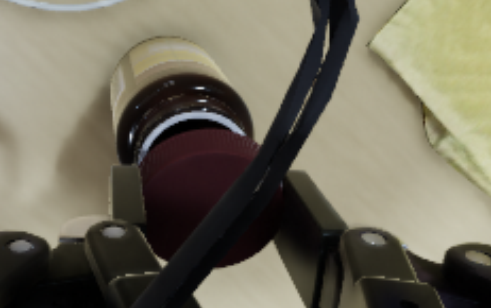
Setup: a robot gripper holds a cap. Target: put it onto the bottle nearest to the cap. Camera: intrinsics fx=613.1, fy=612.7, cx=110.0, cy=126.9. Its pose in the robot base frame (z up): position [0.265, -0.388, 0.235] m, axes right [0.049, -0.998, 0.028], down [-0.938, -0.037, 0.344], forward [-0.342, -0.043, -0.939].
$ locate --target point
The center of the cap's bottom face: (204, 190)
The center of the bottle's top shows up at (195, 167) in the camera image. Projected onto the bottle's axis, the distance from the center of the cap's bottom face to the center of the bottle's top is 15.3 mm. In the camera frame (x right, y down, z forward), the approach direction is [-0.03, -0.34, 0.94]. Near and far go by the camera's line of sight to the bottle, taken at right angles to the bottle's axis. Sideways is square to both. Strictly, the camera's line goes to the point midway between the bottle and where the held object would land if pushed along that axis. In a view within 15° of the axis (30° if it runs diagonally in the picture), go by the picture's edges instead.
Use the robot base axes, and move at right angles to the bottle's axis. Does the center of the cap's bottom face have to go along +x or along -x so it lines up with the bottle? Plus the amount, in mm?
+x, 0.3 mm

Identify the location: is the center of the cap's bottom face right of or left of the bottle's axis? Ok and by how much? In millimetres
left, 0.1 mm

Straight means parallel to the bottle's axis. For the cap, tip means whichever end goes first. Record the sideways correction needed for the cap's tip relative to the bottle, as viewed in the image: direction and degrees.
Left, 6°

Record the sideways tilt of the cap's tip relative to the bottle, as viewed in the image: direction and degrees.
Right, 6°

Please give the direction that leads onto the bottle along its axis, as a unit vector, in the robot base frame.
[0.00, 0.00, -1.00]

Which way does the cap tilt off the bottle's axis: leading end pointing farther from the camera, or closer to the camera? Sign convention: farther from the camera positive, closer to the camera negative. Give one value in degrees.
-10

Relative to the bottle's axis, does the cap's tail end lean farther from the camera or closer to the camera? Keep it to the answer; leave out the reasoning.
farther

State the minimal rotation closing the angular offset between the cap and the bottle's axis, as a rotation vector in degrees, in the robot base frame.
[1, 12, 0]

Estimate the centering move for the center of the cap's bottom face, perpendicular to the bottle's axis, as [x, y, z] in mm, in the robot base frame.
[0.3, 0.0, 0.0]

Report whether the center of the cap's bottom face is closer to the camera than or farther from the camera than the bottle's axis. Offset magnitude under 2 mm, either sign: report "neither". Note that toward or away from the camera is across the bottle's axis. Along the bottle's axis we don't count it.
neither
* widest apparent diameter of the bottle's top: 117 px
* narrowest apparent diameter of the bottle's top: 105 px
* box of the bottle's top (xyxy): [137, 112, 253, 219]
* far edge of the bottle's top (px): (214, 215)
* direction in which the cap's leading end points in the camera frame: [0.00, -0.53, 0.85]
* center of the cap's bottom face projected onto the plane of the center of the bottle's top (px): (195, 168)
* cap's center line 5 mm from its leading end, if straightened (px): (207, 198)
